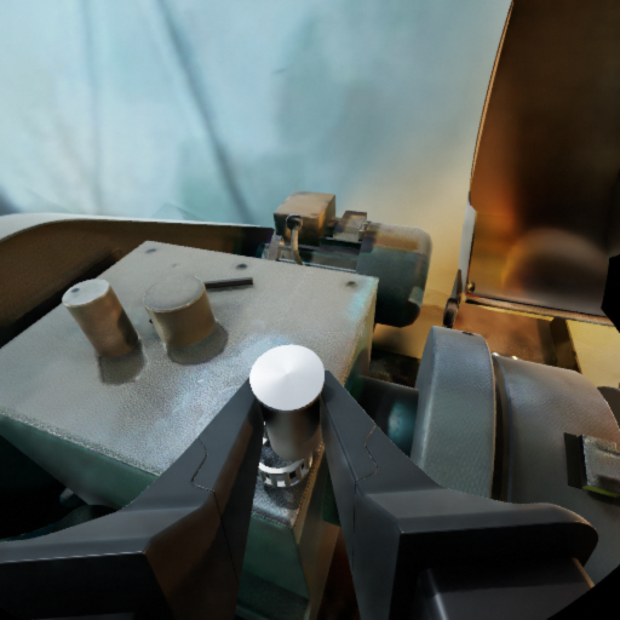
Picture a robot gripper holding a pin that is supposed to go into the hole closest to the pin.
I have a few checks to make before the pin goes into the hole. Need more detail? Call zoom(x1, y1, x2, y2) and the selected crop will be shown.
zoom(180, 320, 410, 550)
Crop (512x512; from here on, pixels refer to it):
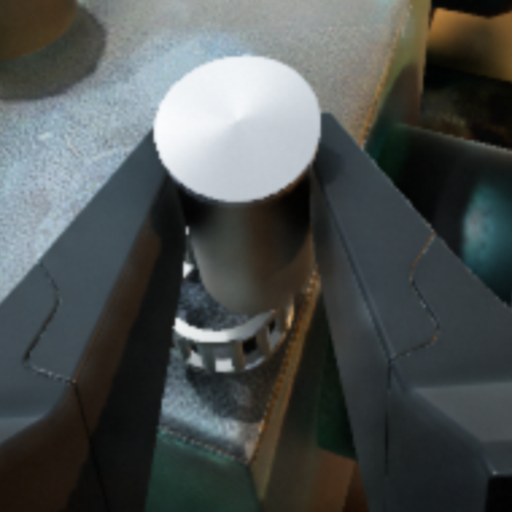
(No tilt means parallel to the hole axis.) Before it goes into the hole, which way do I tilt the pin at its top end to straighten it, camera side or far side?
Far side
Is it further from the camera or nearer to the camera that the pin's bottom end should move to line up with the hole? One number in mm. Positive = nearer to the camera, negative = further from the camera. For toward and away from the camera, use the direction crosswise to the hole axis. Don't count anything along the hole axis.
0.3
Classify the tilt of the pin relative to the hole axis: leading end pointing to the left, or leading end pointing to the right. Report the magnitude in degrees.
0°
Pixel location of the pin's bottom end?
[255, 257]
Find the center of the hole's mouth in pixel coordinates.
[219, 272]
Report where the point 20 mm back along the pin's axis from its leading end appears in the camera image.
[248, 207]
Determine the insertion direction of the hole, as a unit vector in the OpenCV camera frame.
[0.05, 0.75, 0.66]
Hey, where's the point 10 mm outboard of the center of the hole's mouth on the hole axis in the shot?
[213, 243]
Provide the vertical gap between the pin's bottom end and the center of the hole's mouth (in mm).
2.0
